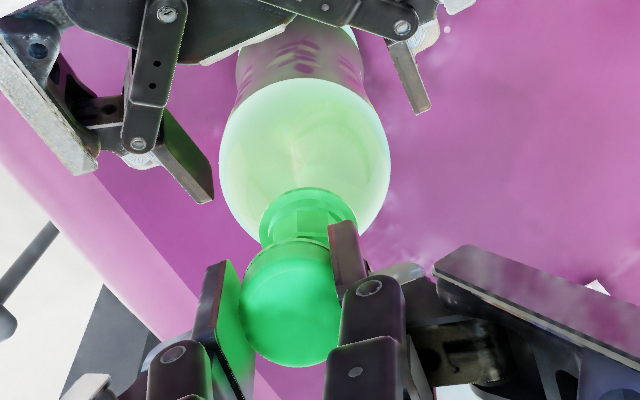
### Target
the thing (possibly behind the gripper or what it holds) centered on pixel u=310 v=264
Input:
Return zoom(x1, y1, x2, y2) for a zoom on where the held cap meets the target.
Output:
zoom(150, 100, 450, 400)
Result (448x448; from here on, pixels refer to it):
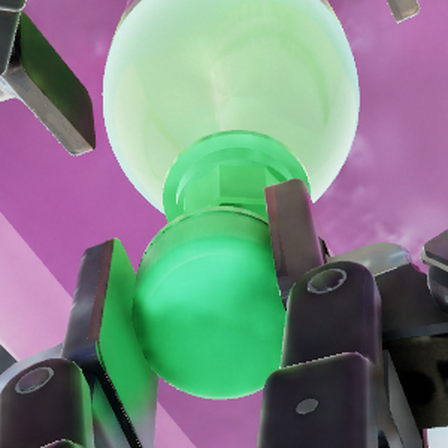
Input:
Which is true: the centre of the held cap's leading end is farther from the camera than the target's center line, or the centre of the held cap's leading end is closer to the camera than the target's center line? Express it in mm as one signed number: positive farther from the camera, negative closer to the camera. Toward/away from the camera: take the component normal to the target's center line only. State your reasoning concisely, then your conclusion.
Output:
Leading end at [220, 284], target at [239, 245]
Gap along the axis ≈ 24.7 mm
Pushed straight on, it lands at [218, 209]
Its miss has a component of 36.8 px closer to the camera
Scale that way ≈ 4.19 px/mm
Offset = 36.8 / 4.19 = 8.8 mm
Final answer: -8.8
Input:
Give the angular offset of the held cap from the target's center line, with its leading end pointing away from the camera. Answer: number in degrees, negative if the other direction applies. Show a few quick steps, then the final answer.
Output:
Leading end at [220, 284]
10 mm back along its center line: [220, 307]
If it were straight, that would be at [221, 320]
The difference has a component of 11.7 px closer to the camera
At about 4.72 px/mm, that's 11.7 / 4.72 = 2.5 mm
Its back end leans asin(2.5 / 10) = 14° that way, so its leading end points farther from the camera
Final answer: 14
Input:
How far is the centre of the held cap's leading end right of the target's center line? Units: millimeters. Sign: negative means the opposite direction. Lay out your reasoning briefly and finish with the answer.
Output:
Leading end at [220, 284], target at [239, 245]
Gap along the axis ≈ 24.7 mm
Pushed straight on, it lands at [218, 209]
Its miss has a component of 19.0 px left
Scale that way ≈ 5.02 px/mm
Offset = 19.0 / 5.02 = 3.8 mm
Final answer: -3.8
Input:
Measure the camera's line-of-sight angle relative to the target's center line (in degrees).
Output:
35°
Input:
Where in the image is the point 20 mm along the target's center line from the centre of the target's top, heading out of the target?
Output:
[242, 307]
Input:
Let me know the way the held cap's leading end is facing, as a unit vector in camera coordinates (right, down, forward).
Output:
[-0.03, -0.26, 0.96]
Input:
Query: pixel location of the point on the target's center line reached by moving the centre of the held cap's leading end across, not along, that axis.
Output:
[243, 323]
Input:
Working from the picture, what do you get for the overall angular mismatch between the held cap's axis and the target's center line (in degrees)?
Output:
14°
